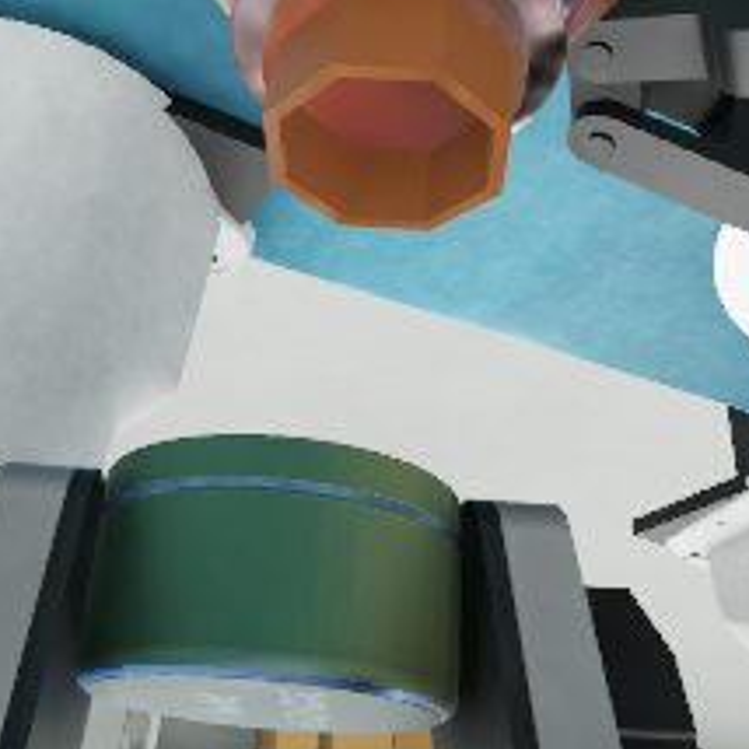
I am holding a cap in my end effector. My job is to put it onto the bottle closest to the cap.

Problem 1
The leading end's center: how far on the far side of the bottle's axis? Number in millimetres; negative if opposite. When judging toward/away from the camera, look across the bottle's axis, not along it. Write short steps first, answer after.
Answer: Leading end at (283, 498), bottle at (384, 155)
Gap along the axis ≈ 29.3 mm
Pushed straight on, it lands at (320, 214)
Its miss has a component of 65.9 px to the far side
Scale that way ≈ 6.77 px/mm
Offset = 65.9 / 6.77 = 9.7 mm
Answer: 9.7
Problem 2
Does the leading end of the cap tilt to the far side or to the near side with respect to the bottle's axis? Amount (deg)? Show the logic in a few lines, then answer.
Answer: If it were straight, the cap would be seen about 68° from end-on
It's seen about 72° from end-on
Its rear end leans 72 - 68 = 4° to the far side, so its leading end points to the near side
Answer: near side, 4°
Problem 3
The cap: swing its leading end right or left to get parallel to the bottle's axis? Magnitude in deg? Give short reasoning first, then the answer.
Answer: Leading end at (283, 498)
10 mm back along its center line: (271, 627)
If it were straight, that would be at (267, 624)
The difference has a component of 4.1 px right
At about 13.22 px/mm, that's 4.1 / 13.22 = 0.3 mm
Its rear end leans asin(0.3 / 10) = 2° that way, so its leading end points left
Answer: right, 2°
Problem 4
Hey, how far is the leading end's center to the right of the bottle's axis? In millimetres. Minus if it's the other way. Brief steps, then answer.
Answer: Leading end at (283, 498), bottle at (384, 155)
Gap along the axis ≈ 29.3 mm
Pushed straight on, it lands at (320, 214)
Its miss has a component of 56.8 px left
Scale that way ≈ 10.63 px/mm
Offset = 56.8 / 10.63 = 5.3 mm
Answer: -5.3
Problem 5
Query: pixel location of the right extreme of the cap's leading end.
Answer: (459, 513)
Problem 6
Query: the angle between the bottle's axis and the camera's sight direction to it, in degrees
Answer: 49°
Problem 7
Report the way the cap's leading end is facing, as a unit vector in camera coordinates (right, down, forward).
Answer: [0.08, -0.85, 0.52]
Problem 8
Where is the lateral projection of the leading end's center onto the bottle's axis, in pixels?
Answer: (358, 456)
